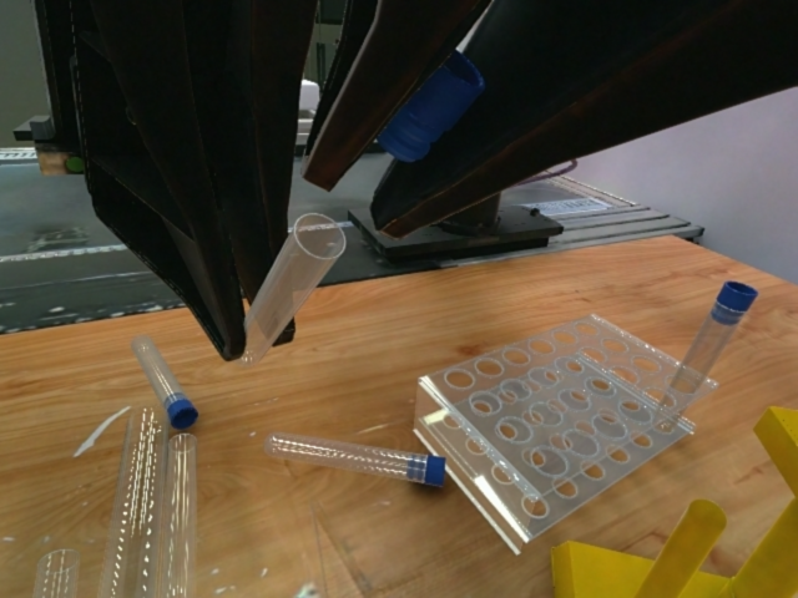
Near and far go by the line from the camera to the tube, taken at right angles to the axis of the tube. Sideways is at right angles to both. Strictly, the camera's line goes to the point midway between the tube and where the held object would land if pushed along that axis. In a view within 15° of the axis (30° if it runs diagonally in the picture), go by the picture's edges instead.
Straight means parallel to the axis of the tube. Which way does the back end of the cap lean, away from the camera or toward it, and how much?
Away from the camera, 10 degrees.
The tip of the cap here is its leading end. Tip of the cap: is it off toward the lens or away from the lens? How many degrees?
Toward the lens, 10°
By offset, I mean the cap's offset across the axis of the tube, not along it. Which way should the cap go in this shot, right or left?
It should go left.
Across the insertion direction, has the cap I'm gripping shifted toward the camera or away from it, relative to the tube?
It has shifted away from the camera.
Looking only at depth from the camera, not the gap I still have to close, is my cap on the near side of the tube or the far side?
It's on the far side.
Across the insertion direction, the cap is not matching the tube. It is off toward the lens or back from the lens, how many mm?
Back from the lens, 3.0 mm.
